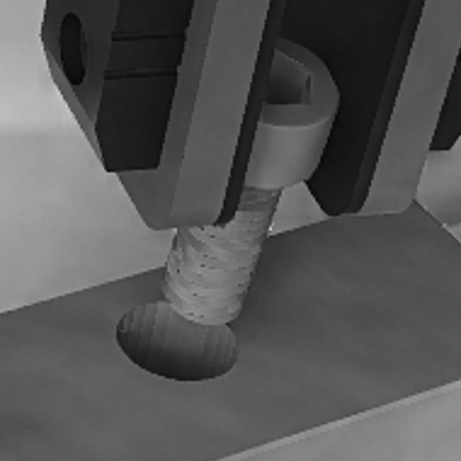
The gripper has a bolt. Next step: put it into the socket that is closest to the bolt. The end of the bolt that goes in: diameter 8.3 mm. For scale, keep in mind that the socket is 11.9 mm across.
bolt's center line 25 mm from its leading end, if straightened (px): x=247, y=83
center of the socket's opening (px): x=178, y=341
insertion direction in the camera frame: [-0.24, 0.72, 0.65]
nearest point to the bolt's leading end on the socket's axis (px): x=183, y=314
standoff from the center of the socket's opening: 3.4 mm

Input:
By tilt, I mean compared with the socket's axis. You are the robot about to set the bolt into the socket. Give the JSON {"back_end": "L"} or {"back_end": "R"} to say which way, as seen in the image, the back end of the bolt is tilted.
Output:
{"back_end": "R"}

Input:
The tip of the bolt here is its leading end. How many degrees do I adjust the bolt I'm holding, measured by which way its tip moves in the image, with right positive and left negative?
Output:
4°

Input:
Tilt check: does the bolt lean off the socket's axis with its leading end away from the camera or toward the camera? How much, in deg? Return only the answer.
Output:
away, 6°
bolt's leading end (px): x=200, y=294

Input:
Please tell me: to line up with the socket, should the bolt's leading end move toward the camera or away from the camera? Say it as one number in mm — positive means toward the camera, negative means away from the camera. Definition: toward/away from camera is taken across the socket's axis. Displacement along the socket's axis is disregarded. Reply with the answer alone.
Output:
3.6

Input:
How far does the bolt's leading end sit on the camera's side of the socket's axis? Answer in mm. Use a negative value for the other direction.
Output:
-3.6
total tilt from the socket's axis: 7°
